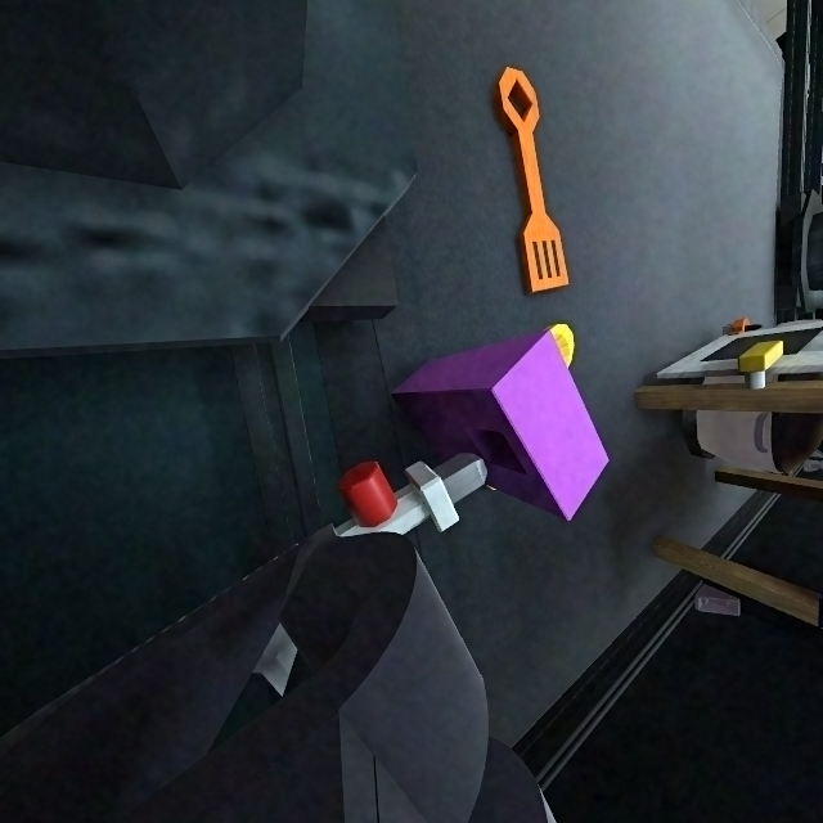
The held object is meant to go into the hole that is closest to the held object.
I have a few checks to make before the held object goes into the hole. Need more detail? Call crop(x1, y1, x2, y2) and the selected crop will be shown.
crop(260, 380, 520, 640)
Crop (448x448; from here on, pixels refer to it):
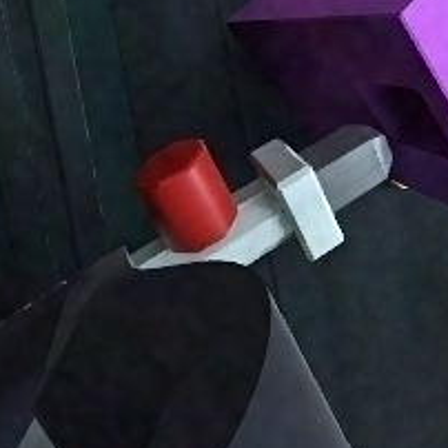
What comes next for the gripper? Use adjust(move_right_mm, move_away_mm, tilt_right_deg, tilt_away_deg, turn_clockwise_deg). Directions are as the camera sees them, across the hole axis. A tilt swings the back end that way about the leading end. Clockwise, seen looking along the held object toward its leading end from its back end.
adjust(0.4, -2.7, 15, 1, 0)
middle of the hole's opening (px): [403, 118]
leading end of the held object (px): [380, 141]
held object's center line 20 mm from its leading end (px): [302, 190]
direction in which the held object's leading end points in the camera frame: [0.86, -0.45, 0.22]
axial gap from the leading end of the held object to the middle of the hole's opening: 6.2 mm
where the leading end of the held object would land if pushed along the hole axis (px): [398, 121]
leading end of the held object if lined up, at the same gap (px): [385, 139]
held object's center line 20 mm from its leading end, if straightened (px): [319, 212]
